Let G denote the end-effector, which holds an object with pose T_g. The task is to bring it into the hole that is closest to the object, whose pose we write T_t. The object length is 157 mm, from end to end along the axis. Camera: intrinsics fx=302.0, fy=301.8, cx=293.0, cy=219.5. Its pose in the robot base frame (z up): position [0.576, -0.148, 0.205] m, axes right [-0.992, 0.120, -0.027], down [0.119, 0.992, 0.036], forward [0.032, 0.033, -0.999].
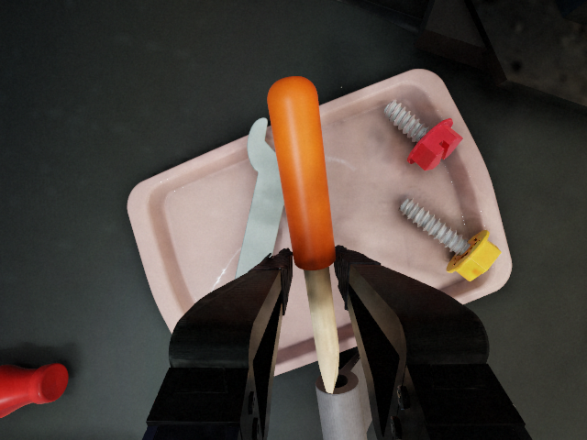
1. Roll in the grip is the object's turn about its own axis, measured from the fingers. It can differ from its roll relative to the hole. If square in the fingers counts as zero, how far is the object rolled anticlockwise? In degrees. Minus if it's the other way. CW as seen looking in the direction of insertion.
-20
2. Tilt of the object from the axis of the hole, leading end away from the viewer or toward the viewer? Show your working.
If it were straight, the object would be seen about 59° from end-on
It's seen about 41° from end-on
Its back end leans 59 - 41 = 18° toward the viewer, so its leading end points away from the viewer
Final answer: Away
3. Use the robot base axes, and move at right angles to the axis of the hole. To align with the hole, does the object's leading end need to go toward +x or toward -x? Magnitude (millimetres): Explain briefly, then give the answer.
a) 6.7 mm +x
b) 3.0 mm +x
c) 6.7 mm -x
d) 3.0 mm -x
Move to the right ≈ 2.7 mm, along [-1.00, -0.03, 0.03]
Move away from the viewer ≈ 8.4 mm, along [-0.03, 0.00, -1.00]
x: 2.7 × -1.0 + 8.4 × -0.03 = -3.0 mm
Final answer: d
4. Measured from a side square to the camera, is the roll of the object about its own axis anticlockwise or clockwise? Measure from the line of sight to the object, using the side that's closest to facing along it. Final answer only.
Clockwise
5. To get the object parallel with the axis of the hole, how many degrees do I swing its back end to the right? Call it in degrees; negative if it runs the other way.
0
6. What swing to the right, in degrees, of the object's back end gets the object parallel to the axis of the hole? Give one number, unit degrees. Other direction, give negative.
0
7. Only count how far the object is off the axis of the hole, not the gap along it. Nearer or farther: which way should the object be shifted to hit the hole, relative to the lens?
Farther
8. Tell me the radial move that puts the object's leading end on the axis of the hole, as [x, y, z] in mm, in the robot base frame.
[-2.9, -0.1, -8.4]
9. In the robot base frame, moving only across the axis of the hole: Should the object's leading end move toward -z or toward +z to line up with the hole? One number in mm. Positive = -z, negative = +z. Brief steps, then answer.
Move to the right ≈ 2.7 mm, along [-1.00, -0.03, 0.03]
Move away from the viewer ≈ 8.4 mm, along [-0.03, 0.00, -1.00]
z: 2.7 × 0.03 + 8.4 × -1.0 = -8.3 mm
Final answer: 8.3
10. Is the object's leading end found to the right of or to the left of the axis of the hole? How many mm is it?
2.7 mm left
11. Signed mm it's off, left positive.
2.7 mm
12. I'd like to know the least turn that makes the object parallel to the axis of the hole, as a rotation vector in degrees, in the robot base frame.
[18, 0, 0]
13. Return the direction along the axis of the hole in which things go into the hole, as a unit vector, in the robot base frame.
[-0.03, 1.00, 0.00]
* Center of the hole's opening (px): (336, 380)
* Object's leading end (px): (332, 383)
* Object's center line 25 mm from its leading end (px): (327, 348)
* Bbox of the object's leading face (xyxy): [326, 373, 338, 394]
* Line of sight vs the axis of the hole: 59°
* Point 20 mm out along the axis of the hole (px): (331, 347)
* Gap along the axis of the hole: 3.7 mm
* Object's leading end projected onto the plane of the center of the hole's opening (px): (333, 390)
